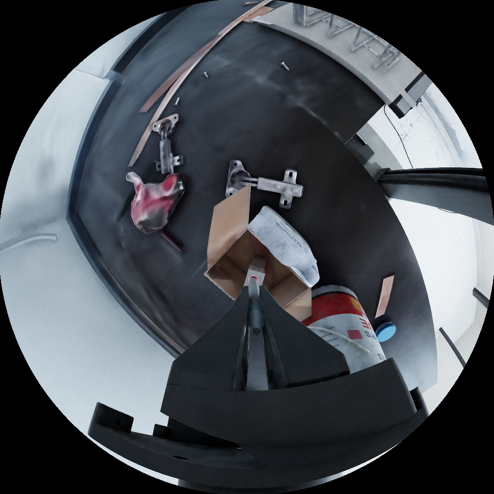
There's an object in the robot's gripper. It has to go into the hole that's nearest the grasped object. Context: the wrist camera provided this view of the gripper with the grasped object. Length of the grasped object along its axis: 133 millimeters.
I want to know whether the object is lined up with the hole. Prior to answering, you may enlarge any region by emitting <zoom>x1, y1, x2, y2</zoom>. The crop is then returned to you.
<zoom>210, 230, 310, 330</zoom>
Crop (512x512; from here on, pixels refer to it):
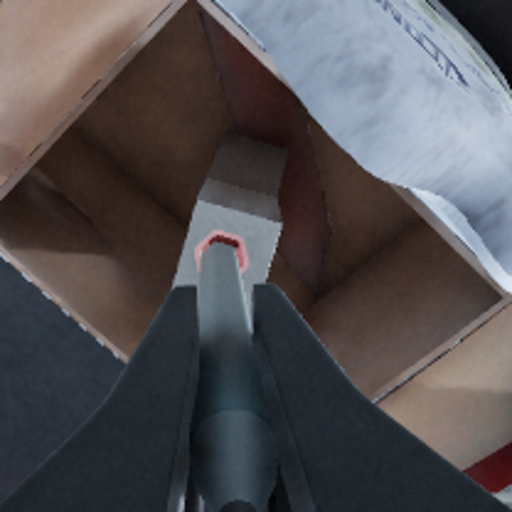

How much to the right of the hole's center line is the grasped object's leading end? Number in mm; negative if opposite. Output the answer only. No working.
0.0
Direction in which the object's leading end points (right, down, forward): [0.02, 0.04, 1.00]

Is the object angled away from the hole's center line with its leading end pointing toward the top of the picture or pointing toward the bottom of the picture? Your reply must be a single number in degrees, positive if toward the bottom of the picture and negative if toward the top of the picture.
2

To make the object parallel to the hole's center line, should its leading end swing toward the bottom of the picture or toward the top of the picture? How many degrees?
Up, 2°
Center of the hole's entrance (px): [221, 257]
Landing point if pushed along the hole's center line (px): [221, 248]
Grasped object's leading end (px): [219, 260]

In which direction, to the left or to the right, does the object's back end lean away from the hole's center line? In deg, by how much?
Right, 3°

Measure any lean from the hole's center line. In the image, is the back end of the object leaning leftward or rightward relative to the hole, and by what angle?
Rightward, 3°

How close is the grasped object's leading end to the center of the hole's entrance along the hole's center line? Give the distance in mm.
Can't tell exactly when looking along the axis: roughly 0 to 19 mm. A look from the side would settle it.

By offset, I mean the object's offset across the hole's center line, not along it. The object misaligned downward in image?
No

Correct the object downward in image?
Yes
